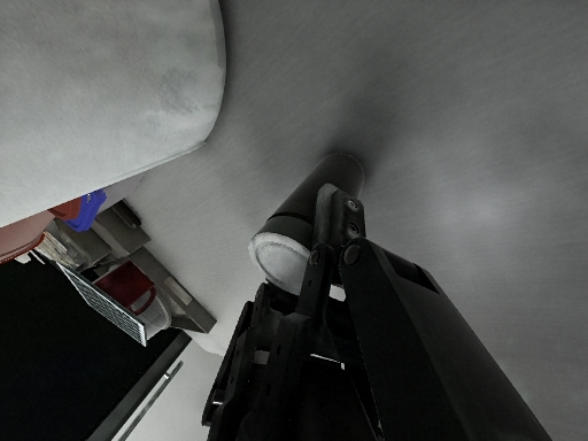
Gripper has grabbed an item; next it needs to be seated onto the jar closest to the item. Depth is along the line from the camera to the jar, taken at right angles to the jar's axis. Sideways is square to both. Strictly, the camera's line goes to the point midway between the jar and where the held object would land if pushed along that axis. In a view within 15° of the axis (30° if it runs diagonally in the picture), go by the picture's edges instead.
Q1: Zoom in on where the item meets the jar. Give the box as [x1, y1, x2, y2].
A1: [240, 170, 380, 310]
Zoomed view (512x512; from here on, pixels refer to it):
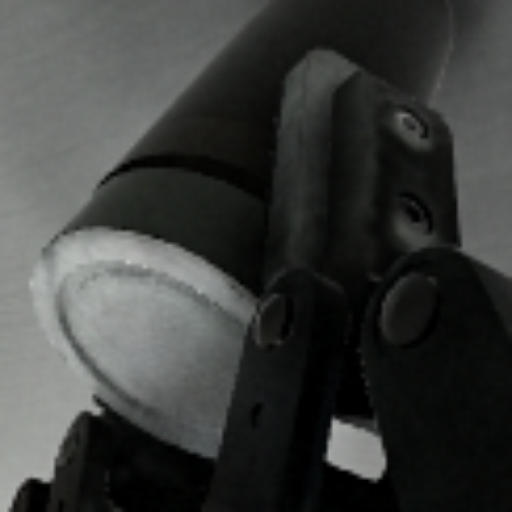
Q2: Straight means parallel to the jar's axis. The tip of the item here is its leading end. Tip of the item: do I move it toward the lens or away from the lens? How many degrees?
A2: Away from the lens, 4.2°
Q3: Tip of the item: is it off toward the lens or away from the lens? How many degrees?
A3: Toward the lens, 4.2°
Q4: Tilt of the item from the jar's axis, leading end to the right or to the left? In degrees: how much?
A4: Right, 1.5 degrees
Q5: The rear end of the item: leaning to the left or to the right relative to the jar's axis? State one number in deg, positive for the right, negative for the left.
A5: -1.5
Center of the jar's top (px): (211, 276)
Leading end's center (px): (208, 288)
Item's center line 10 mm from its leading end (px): (174, 340)
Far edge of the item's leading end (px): (168, 354)
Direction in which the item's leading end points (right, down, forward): [0.45, -0.59, 0.68]
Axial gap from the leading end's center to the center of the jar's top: 1.7 mm
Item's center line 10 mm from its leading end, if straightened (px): (177, 339)
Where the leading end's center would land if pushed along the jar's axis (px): (212, 280)
